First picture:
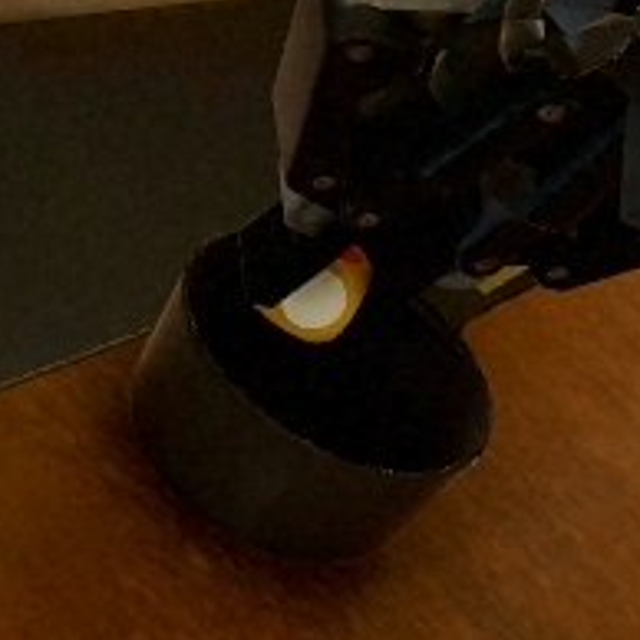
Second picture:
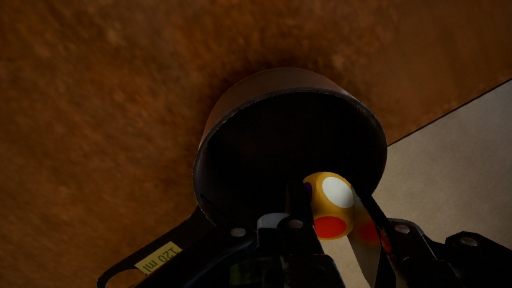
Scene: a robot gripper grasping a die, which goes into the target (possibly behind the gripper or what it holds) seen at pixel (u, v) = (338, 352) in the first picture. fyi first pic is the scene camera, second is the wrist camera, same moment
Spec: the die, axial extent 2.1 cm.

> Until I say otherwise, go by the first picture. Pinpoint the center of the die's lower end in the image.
(287, 317)
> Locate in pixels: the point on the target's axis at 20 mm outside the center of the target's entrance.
(381, 293)
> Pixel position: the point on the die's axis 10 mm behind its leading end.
(309, 283)
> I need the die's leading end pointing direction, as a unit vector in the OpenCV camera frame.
[-0.56, 0.78, 0.27]
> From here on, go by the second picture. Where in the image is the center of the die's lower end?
(322, 186)
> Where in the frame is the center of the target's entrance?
(291, 174)
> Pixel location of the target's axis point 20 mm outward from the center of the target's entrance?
(300, 204)
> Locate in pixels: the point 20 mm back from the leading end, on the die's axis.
(327, 224)
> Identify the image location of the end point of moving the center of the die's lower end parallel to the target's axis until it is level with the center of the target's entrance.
(321, 183)
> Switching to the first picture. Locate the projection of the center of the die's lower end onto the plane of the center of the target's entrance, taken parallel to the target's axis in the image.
(282, 324)
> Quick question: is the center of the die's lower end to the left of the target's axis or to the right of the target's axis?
Left
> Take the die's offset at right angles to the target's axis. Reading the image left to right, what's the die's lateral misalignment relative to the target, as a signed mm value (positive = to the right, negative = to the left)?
-14 mm
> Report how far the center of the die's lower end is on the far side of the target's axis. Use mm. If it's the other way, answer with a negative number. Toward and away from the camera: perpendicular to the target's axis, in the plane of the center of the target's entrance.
-4
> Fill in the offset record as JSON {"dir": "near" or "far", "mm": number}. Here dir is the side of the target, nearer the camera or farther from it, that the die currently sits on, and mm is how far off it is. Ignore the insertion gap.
{"dir": "near", "mm": 4}
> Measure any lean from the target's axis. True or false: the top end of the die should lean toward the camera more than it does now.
True
